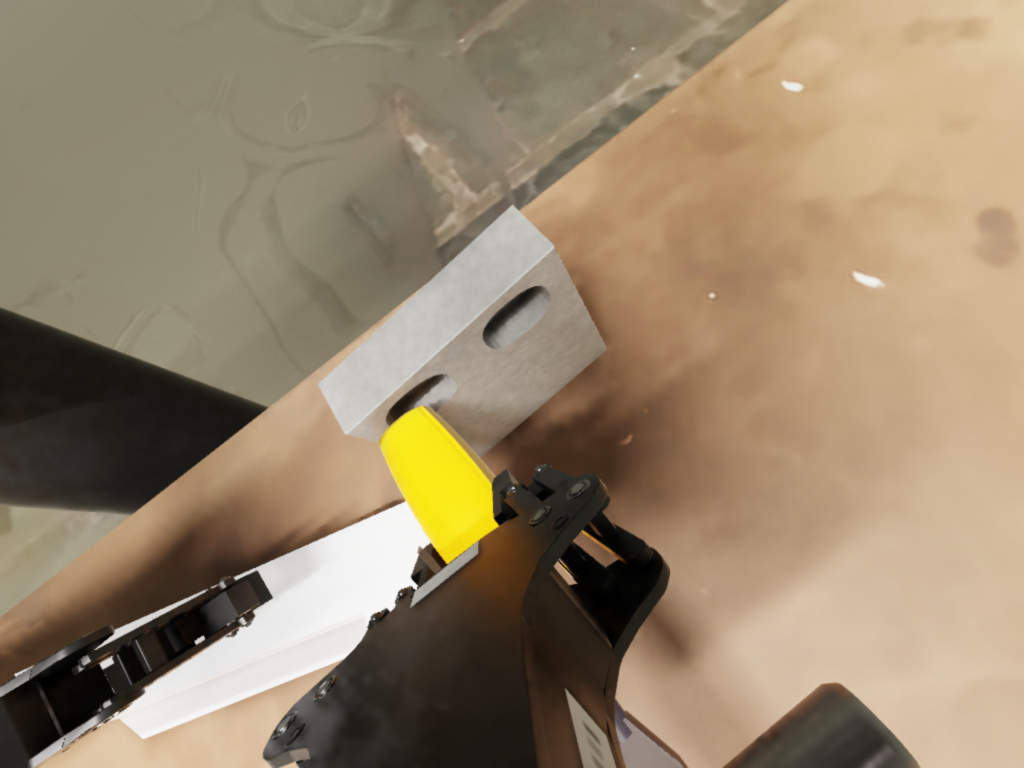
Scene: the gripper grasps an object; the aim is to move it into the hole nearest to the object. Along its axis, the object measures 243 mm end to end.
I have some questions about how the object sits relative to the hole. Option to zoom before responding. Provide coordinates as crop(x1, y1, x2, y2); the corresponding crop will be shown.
crop(250, 320, 510, 580)
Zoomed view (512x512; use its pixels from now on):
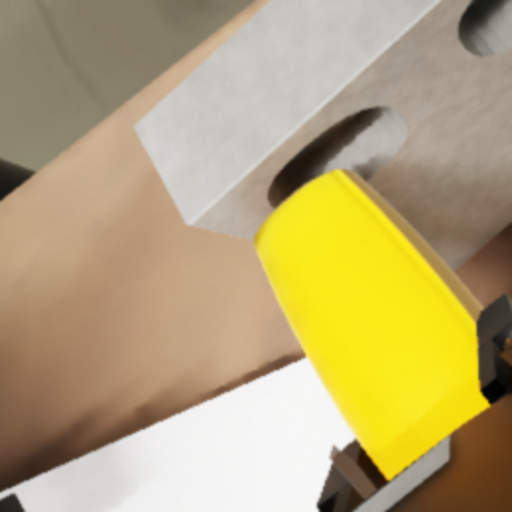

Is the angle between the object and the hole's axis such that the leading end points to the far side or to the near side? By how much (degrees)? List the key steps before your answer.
Leading end at [300, 200]
50 mm back along its center line: [442, 400]
If it were straight, that would be at [427, 406]
The difference has a component of 4.3 px to the far side
At about 1.37 px/mm, that's 4.3 / 1.37 = 3.1 mm
Its back end leans asin(3.1 / 50) = 4° that way, so its leading end points to the near side
=> Near side, 4 deg

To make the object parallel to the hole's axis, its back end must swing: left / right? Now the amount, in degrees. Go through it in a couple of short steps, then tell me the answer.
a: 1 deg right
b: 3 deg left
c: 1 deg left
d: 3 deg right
Leading end at [300, 200]
50 mm back along its center line: [442, 400]
If it were straight, that would be at [427, 406]
The difference has a component of 15.5 px right
At about 5.61 px/mm, that's 15.5 / 5.61 = 2.8 mm
Its back end leans asin(2.8 / 50) = 3° that way, so its leading end points left
=> b

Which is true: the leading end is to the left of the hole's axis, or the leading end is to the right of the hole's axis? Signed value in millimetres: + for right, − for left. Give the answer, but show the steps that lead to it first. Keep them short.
Leading end at [300, 200], hole at [340, 162]
Gap along the axis ≈ 2.6 mm
Pushed straight in, it lands at [294, 191]
Its miss has a component of 54.3 px left
Scale that way ≈ 4.94 px/mm
Offset = 54.3 / 4.94 = 11.0 mm
=> -11.0

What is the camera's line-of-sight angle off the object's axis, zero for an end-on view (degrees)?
65 deg

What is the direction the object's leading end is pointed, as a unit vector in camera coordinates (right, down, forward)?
[-0.61, -0.71, 0.35]

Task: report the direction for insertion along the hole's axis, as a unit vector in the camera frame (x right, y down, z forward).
[-0.56, -0.71, 0.42]

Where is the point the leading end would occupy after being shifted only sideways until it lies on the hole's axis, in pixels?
[346, 171]
